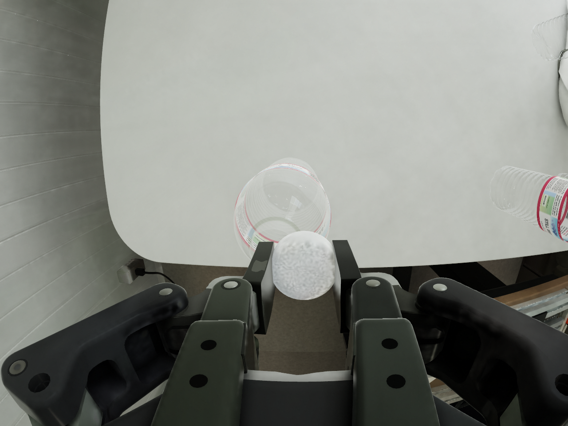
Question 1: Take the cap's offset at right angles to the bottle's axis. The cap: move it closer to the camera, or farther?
Closer
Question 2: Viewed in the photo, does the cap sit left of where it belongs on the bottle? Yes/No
No
